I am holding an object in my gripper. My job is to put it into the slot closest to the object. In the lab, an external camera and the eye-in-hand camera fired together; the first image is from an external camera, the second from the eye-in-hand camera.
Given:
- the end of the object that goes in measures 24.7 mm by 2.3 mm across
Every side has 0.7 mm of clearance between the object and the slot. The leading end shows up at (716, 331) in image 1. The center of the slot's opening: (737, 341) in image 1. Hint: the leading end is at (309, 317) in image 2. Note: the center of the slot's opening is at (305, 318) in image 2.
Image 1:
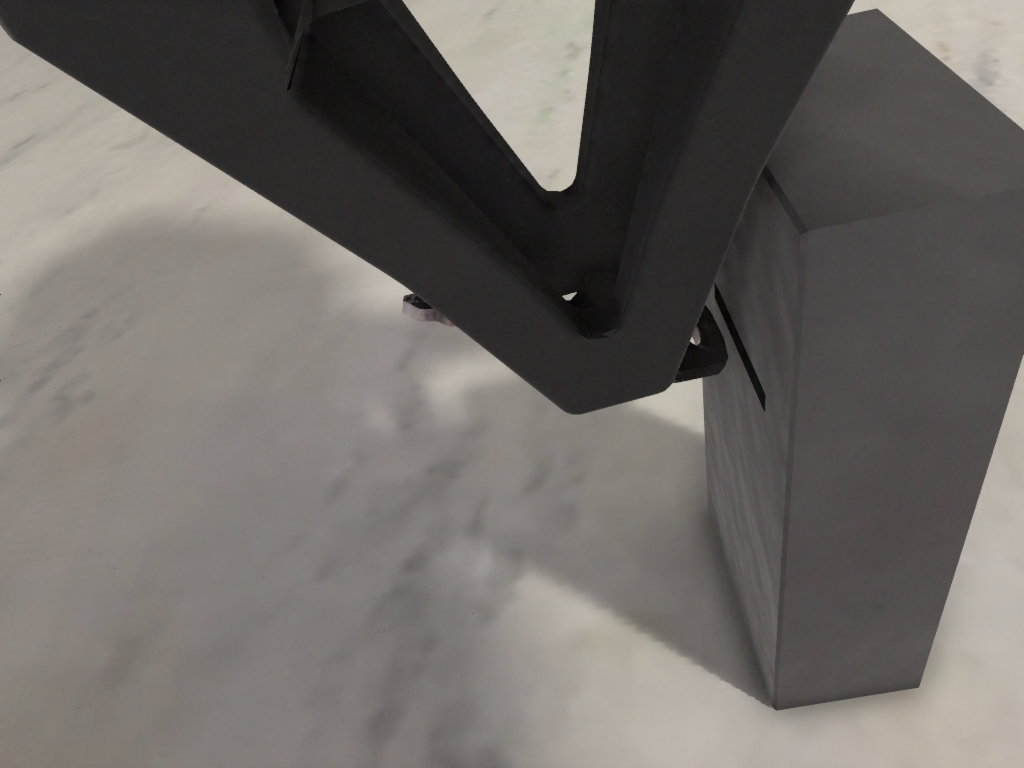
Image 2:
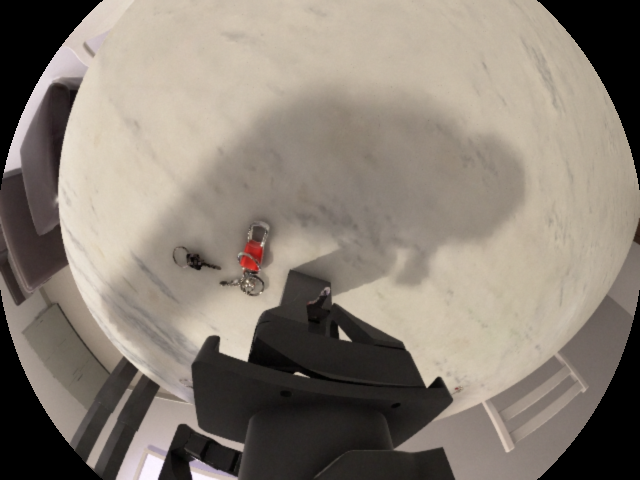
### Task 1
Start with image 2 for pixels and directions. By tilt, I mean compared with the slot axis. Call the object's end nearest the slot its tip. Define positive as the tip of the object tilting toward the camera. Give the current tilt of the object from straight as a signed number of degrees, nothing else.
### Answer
-21
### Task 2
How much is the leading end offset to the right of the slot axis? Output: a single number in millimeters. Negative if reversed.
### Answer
+2.7
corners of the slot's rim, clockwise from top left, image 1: (714, 279), (765, 394), (765, 413), (714, 298)
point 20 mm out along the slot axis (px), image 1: (601, 368)
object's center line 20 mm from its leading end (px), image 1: (584, 319)
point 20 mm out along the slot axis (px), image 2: (313, 300)
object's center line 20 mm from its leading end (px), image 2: (316, 306)
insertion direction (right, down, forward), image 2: [-0.35, 0.87, 0.35]
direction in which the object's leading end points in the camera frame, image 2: [-0.31, 0.69, 0.66]
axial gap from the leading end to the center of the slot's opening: 2.4 mm
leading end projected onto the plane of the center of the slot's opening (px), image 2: (308, 319)
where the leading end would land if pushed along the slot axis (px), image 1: (732, 328)
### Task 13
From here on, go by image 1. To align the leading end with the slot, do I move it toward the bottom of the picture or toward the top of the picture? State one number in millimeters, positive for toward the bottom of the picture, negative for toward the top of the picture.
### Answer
+2.1
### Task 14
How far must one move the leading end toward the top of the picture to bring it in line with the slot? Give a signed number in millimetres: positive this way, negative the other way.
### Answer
-2.1
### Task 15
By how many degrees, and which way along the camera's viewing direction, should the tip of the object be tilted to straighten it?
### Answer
15° toward the camera
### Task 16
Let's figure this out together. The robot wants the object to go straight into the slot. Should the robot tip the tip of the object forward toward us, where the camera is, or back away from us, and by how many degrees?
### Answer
Forward toward us, 15 degrees.
